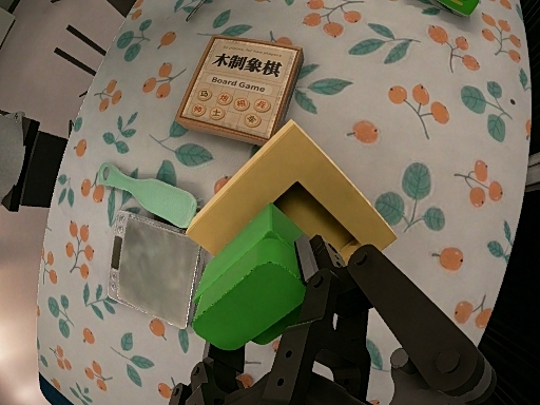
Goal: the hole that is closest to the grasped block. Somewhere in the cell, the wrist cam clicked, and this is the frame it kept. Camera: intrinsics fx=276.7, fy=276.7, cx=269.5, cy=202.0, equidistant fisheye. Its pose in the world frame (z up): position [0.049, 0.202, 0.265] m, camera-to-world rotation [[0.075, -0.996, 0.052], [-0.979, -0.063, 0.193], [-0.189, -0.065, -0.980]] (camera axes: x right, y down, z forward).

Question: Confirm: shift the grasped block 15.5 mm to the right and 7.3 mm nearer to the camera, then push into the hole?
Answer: No. Tilt the grasped block's back end 7° further from the camera, pivoting on its leading end. Then make that move, and slide it straight in.

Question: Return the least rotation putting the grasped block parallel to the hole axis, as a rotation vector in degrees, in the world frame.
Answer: [0, -7, -2]

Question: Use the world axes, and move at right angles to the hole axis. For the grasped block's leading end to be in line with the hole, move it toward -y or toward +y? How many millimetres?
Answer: -y, 14.9 mm

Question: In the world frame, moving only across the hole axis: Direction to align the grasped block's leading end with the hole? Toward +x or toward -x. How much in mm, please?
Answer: +x, 8.4 mm

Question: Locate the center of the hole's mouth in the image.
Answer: [294, 246]

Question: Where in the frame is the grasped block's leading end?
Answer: [272, 265]

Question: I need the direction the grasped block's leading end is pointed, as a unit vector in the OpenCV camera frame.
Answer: [0.00, -0.32, 0.95]

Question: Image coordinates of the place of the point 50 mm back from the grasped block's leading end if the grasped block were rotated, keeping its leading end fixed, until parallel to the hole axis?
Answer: [272, 325]

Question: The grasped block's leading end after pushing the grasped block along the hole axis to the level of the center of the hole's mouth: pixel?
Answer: [272, 257]
